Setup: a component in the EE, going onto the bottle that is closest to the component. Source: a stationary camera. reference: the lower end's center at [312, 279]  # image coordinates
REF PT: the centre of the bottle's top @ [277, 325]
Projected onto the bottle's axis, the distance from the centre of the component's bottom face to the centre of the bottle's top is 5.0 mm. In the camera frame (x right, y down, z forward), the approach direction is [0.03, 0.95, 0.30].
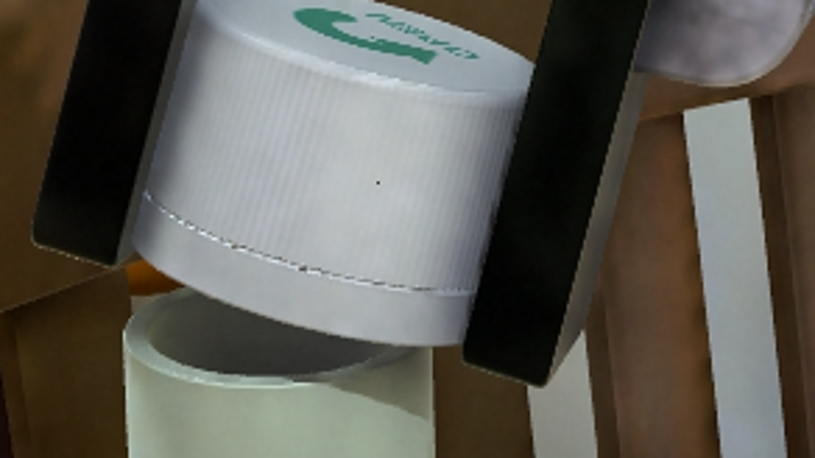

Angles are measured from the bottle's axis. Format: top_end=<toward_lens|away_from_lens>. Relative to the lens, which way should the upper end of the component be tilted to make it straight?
top_end=toward_lens
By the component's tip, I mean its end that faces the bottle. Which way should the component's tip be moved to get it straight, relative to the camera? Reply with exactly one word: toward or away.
away
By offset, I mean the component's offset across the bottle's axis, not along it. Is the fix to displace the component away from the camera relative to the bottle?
Yes
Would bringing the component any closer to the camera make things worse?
Yes
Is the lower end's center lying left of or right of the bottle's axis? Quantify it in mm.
Right, 2.9 mm
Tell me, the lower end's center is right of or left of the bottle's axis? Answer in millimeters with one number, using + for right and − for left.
+2.9
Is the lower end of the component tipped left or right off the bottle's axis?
Left
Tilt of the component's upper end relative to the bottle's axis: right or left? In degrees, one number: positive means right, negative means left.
+16
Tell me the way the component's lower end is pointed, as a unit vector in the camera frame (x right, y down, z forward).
[-0.25, 0.95, 0.19]
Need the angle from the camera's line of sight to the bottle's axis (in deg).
68°
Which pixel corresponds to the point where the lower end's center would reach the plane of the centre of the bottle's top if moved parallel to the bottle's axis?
[314, 338]
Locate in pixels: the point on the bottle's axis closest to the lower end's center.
[275, 268]
